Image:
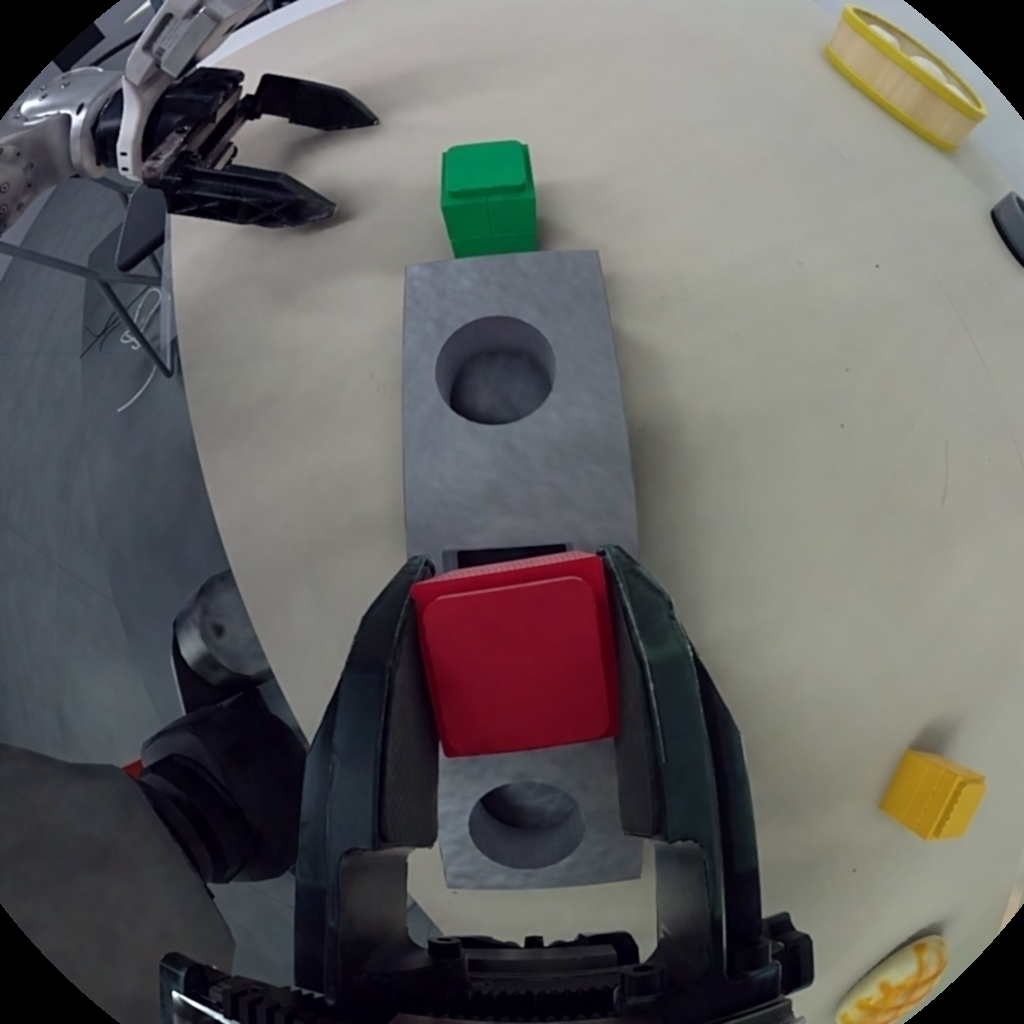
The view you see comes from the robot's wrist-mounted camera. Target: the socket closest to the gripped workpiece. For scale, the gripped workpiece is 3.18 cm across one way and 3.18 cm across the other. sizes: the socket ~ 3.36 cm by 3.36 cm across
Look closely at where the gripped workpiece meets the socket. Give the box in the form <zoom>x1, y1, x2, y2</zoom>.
<zoom>410, 480, 720, 790</zoom>
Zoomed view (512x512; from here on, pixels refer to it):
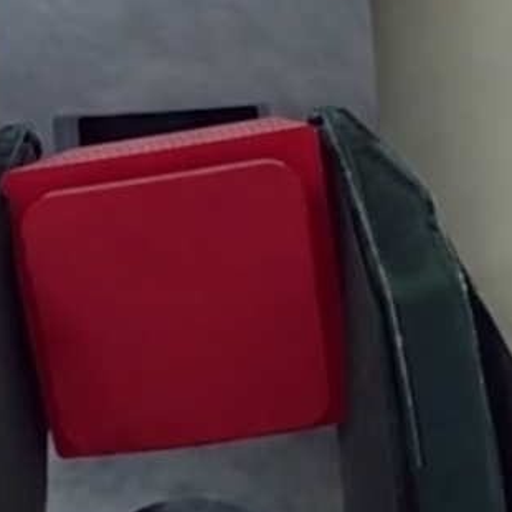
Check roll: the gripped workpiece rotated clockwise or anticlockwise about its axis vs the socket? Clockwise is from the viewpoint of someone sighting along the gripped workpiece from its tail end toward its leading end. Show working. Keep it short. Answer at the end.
Across its leading end, its midline runs from (87, 251) to (295, 219)
Matched to the socket, that would run from (86, 242) to (296, 229)
So it's rolled about 5° anticlockwise
Final answer: anticlockwise
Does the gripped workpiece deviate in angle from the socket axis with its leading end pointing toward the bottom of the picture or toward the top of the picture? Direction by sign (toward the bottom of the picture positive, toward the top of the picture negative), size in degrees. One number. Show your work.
Leading end at (190, 237)
30 mm back along its center line: (183, 286)
If it were straight, that would be at (186, 278)
The difference has a component of 8.1 px toward the bottom of the picture
At about 8.77 px/mm, that's 8.1 / 8.77 = 0.9 mm
Its tail end leans asin(0.9 / 30) = 2° that way, so its leading end points toward the top of the picture
Final answer: -2
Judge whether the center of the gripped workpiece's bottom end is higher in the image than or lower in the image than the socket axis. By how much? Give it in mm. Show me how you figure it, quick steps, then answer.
Leading end at (190, 237), socket at (167, 217)
Gap along the axis ≈ 2.5 mm
Pushed straight in, it lands at (191, 234)
Its miss has a component of 17.1 px toward the bottom of the picture
Scale that way ≈ 6.41 px/mm
Offset = 17.1 / 6.41 = 2.7 mm
Final answer: lower, 2.7 mm
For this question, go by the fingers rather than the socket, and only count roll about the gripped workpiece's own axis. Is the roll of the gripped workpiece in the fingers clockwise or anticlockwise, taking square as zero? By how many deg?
anticlockwise, 6°
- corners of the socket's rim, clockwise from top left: (52, 115), (268, 100), (282, 314), (68, 326)
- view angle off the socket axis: 8°
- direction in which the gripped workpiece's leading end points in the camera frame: [0.06, 0.07, 1.00]
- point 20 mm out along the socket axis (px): (159, 237)
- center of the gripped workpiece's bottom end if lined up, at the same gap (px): (166, 219)
